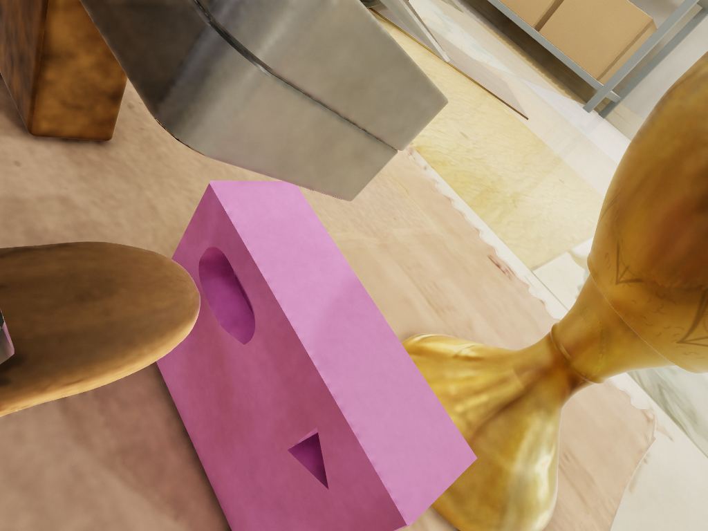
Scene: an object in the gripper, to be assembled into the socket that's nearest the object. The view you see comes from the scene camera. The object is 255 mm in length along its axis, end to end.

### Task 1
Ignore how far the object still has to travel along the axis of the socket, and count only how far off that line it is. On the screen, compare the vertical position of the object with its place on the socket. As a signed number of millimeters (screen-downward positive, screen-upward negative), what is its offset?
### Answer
-3.4 mm
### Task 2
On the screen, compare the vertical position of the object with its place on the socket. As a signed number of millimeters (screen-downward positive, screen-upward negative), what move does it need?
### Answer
+3.4 mm
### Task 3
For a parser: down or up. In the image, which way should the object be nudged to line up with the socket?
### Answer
down
